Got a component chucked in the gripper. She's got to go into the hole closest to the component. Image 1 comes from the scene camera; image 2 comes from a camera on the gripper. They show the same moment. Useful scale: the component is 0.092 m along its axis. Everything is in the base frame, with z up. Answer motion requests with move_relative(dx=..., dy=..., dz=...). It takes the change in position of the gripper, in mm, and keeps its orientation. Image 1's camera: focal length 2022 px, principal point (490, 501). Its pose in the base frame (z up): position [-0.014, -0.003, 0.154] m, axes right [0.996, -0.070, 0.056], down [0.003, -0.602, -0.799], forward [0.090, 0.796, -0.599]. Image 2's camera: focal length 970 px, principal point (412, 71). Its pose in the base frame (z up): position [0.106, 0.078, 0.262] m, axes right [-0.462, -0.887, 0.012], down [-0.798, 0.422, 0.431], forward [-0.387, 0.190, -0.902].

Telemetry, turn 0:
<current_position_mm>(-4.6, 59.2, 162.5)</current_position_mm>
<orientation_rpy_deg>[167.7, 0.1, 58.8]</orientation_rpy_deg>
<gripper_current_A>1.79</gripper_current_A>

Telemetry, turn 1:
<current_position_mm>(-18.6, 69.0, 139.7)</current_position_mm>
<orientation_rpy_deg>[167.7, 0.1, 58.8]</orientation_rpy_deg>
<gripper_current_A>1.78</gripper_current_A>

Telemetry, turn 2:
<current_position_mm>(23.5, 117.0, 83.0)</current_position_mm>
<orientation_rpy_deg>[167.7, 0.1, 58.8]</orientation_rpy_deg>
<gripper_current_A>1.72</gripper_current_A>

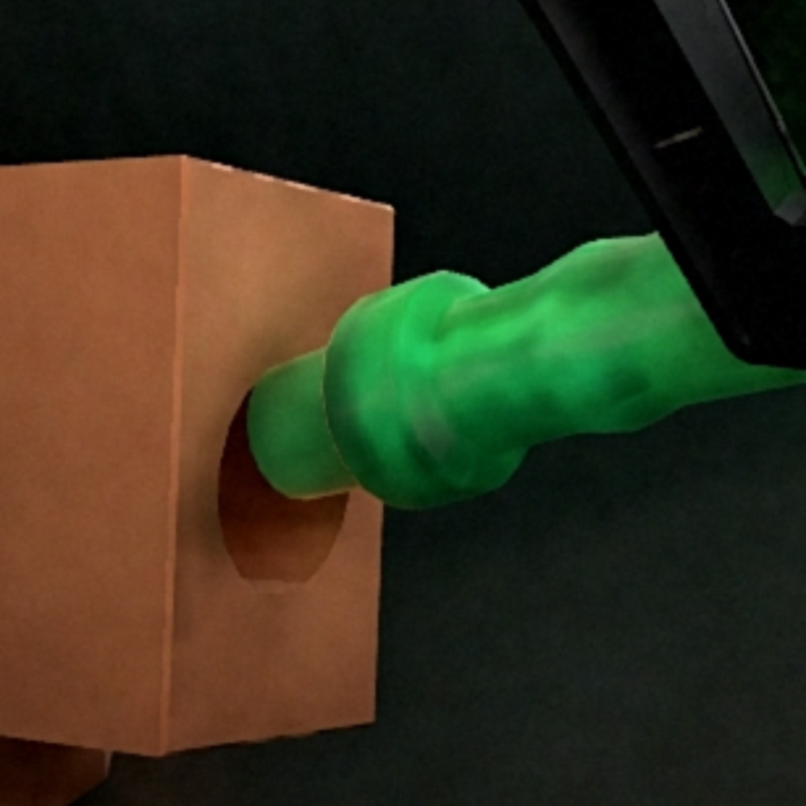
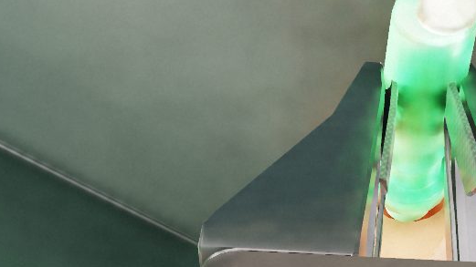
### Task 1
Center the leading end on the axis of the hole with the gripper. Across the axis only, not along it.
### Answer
move_relative(dx=1.0, dy=-1.1, dz=-4.1)
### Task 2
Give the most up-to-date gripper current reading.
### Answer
1.72 A
